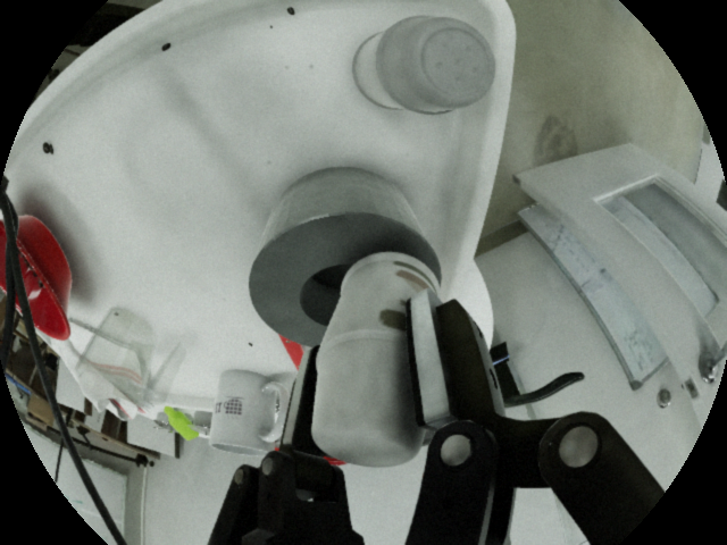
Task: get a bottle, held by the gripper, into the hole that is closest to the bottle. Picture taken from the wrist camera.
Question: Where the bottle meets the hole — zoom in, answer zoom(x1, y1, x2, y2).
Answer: zoom(210, 130, 580, 500)
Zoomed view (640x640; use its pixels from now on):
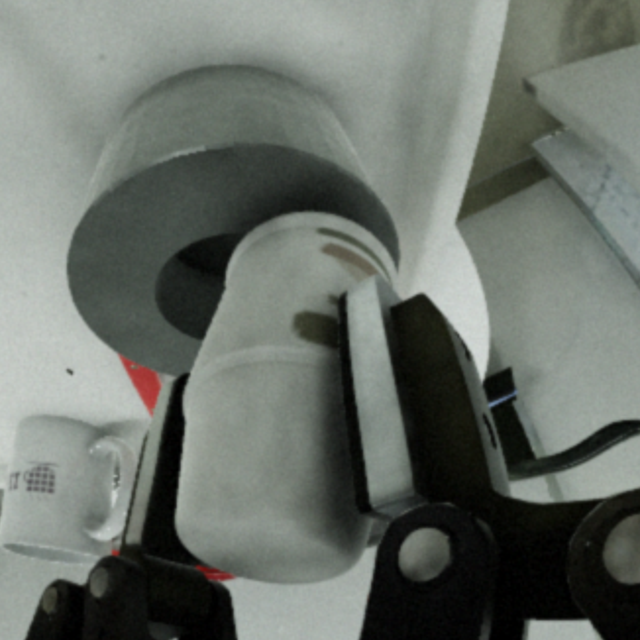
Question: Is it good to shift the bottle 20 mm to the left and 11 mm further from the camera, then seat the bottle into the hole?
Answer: No. Swing the bottle's rear end 14° to the right and 15° further from the camera, pivoting on its leading end. Then make that move, and push it straight in.
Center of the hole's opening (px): (236, 295)
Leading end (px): (311, 289)
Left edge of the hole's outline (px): (157, 307)
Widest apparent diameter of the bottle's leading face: 171 px
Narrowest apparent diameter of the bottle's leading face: 142 px
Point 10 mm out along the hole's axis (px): (238, 322)
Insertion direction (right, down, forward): [-0.11, -0.66, 0.74]
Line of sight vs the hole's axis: 48°
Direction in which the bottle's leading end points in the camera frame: [0.17, -0.47, 0.86]
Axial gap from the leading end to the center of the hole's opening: 12 mm
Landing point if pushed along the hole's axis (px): (303, 256)
